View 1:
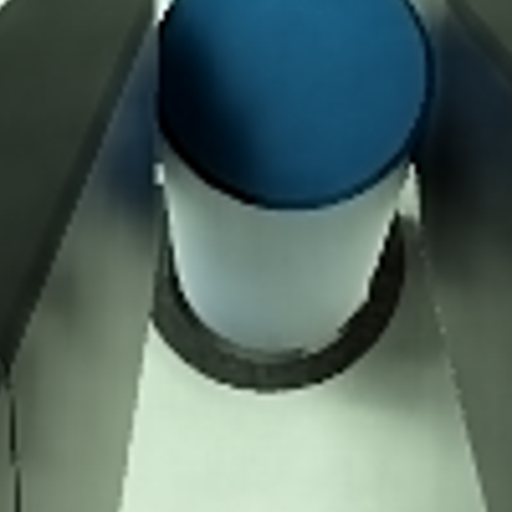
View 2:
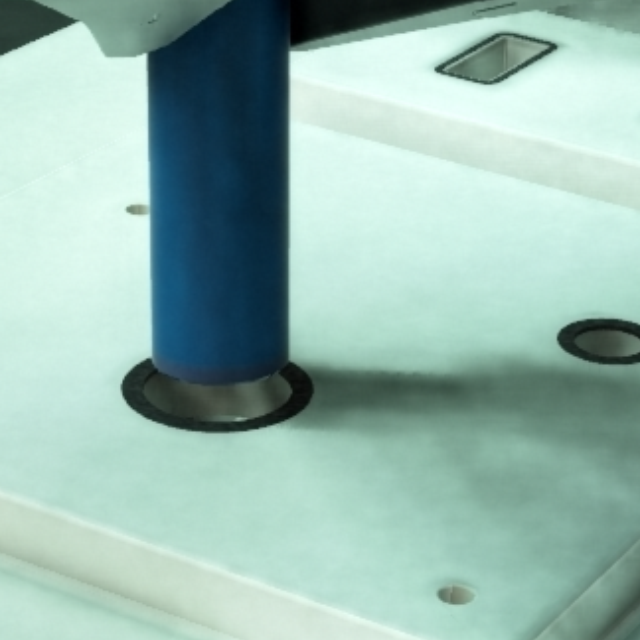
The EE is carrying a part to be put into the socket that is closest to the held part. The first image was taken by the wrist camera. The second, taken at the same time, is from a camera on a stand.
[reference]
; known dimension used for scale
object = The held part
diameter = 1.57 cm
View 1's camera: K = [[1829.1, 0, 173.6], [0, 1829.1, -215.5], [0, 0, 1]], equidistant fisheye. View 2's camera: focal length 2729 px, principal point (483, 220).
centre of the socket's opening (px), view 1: (270, 258)
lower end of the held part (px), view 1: (274, 255)
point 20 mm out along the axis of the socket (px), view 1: (275, 226)
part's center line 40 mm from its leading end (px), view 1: (287, 115)
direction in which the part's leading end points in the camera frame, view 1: [0.03, 0.45, 0.89]
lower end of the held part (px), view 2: (220, 361)
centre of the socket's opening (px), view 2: (217, 387)
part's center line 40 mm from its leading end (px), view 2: (218, 24)
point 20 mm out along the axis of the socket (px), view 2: (220, 229)
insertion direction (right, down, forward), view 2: [-0.05, 0.92, 0.40]
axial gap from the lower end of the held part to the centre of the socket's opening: 3.3 mm
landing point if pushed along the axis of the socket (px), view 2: (220, 387)
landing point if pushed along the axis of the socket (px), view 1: (273, 260)

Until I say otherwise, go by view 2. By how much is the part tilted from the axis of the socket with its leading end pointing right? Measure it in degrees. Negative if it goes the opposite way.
1

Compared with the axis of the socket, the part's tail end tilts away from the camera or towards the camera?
away

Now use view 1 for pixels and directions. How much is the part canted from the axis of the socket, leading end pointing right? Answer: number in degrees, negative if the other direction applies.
0

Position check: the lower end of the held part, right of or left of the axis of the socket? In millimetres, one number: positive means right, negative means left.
0.3

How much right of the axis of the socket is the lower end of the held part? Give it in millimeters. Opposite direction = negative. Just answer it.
0.3
